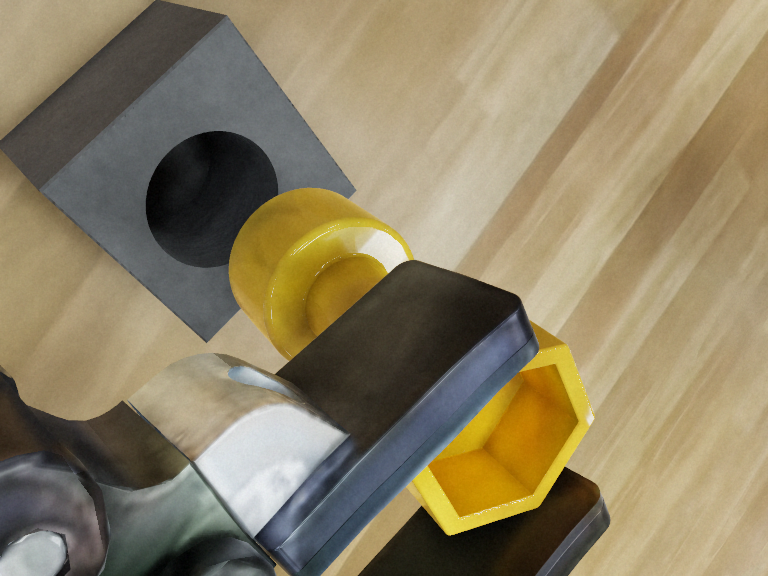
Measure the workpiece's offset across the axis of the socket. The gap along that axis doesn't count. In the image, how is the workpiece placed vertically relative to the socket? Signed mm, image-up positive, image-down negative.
-3.9 mm
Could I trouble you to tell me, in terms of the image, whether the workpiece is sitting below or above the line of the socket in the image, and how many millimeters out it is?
Below, 3.9 mm
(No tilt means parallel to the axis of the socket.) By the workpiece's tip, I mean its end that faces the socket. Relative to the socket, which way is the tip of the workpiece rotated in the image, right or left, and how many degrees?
Right, 6 degrees
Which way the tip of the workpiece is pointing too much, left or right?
It points too much to the right.
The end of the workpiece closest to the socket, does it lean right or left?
It leans right.
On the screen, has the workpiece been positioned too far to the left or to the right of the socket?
It has been positioned too far to the right.
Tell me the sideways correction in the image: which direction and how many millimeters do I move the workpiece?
Left, 4.0 mm
